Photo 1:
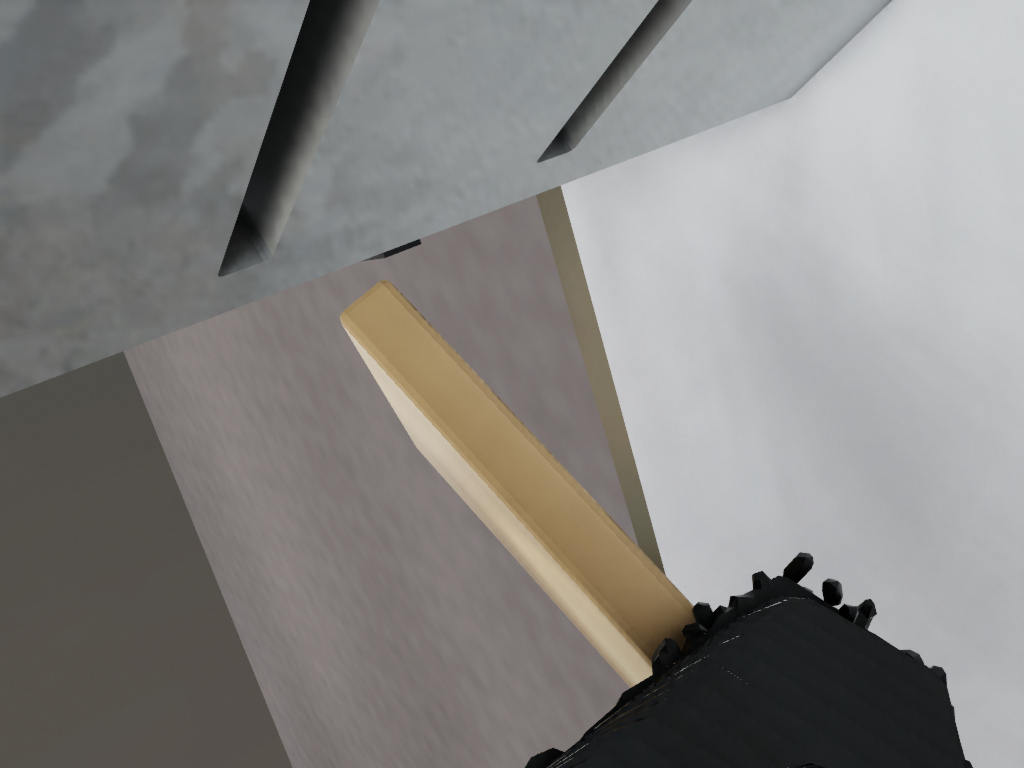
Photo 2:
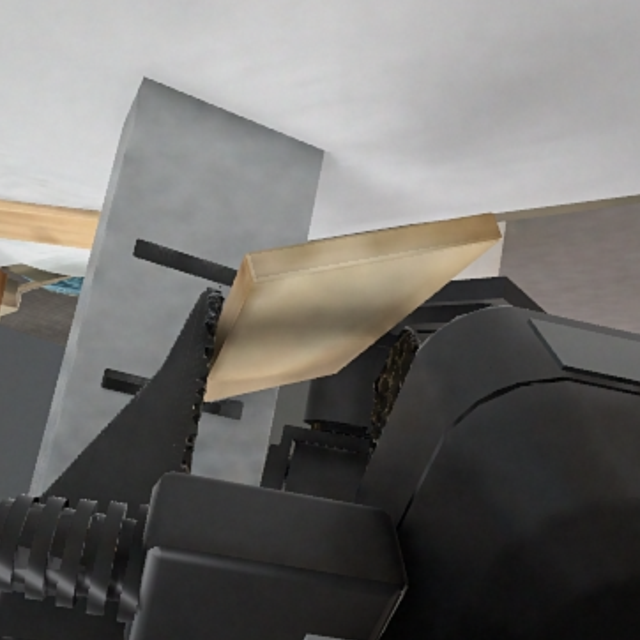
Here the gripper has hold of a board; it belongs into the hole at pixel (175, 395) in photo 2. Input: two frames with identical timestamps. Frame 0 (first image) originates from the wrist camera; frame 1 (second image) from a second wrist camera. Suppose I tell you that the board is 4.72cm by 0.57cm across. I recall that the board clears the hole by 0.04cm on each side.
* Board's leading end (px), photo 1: [401, 375]
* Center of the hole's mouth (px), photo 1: [290, 146]
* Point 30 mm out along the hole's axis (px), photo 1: [460, 439]
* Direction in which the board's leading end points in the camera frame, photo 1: [-0.66, -0.70, 0.26]
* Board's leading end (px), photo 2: [265, 380]
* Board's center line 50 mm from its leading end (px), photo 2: [306, 331]
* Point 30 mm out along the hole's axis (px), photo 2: [203, 389]
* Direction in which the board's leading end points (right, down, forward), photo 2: [-0.18, 0.26, 0.95]
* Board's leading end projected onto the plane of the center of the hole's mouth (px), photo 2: [244, 383]
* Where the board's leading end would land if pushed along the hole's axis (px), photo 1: [322, 236]
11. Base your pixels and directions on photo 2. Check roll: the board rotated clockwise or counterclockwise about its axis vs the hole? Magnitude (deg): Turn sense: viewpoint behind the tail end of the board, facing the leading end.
Counterclockwise, 24 degrees
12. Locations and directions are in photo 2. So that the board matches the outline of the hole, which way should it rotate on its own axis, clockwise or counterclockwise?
Clockwise
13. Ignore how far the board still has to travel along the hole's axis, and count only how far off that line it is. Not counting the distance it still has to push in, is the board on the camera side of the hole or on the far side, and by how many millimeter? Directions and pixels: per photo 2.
On the far side, 25 mm.
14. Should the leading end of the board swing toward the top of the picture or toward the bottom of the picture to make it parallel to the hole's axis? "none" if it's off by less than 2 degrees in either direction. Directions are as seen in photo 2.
Up
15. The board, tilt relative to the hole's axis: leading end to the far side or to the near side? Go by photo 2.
Far side
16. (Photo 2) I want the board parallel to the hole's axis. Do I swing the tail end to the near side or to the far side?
Far side
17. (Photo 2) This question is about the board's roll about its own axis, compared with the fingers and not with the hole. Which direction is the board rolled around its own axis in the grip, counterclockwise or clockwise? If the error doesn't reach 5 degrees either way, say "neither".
Counterclockwise
